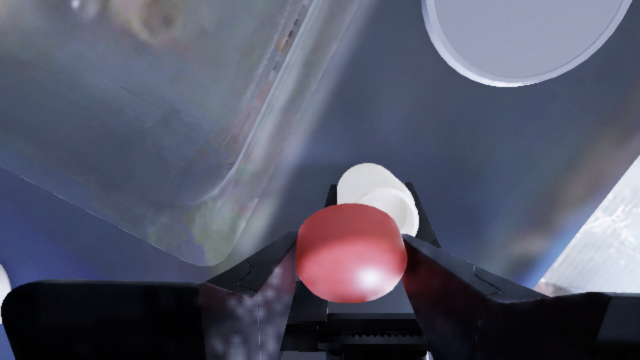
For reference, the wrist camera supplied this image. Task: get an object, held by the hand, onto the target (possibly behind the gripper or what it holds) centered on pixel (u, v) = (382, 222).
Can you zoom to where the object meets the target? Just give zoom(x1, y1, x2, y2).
zoom(210, 100, 470, 360)
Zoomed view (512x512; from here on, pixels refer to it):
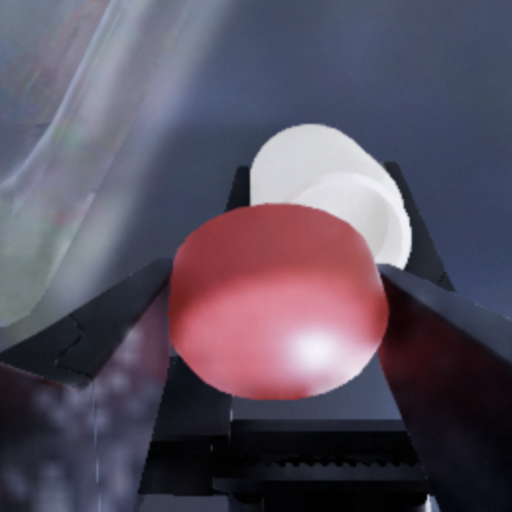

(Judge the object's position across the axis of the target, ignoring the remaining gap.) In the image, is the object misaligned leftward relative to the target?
Yes

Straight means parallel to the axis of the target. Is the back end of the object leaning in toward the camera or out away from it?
away

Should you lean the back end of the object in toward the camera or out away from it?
toward

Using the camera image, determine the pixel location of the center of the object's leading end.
[271, 278]

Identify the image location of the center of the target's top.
[339, 241]

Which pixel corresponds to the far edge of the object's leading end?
[298, 335]

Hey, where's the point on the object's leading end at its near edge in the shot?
[239, 207]

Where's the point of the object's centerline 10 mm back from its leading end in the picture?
[275, 319]

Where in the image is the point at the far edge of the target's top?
[358, 305]

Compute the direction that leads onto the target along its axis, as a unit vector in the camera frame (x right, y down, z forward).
[0.05, -0.19, 0.98]

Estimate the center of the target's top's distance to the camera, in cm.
12.8 cm

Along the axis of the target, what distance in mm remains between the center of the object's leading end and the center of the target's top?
17 mm
